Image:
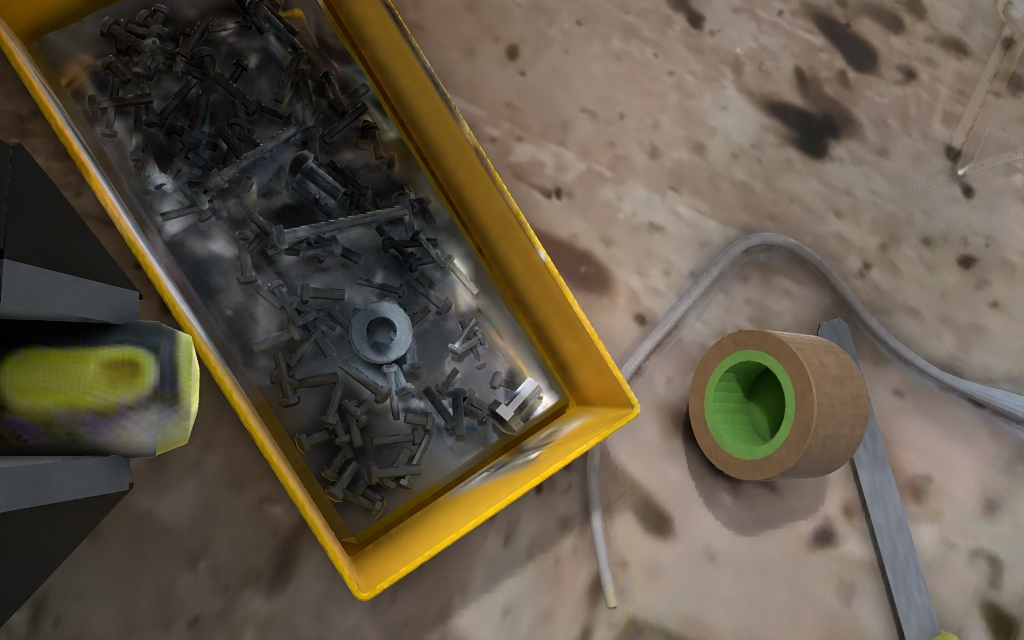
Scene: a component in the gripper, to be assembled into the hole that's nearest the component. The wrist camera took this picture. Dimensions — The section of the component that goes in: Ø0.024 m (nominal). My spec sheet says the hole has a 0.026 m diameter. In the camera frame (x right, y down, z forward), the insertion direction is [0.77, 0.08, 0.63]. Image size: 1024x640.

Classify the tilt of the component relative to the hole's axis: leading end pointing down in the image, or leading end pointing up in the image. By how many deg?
1° up
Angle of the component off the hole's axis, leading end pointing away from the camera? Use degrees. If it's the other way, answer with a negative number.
-18
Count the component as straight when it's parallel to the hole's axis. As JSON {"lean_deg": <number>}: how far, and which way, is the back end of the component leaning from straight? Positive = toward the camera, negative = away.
{"lean_deg": -18}
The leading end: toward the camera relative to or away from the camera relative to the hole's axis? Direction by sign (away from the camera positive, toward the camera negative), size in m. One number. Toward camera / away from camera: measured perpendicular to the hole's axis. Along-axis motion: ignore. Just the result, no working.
-0.0033
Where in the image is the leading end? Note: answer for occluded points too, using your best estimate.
[198, 389]
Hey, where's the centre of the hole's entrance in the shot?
[747, 404]
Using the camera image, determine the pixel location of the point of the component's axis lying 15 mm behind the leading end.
[105, 388]
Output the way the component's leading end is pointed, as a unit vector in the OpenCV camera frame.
[0.93, 0.04, 0.37]
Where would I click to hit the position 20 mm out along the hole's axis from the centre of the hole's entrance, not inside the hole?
[704, 403]
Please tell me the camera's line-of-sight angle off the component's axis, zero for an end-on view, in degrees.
87
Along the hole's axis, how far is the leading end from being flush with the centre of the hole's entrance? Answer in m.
0.1652 m
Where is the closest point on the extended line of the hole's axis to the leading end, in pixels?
[191, 388]
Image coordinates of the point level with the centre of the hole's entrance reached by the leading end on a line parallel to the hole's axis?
[757, 405]
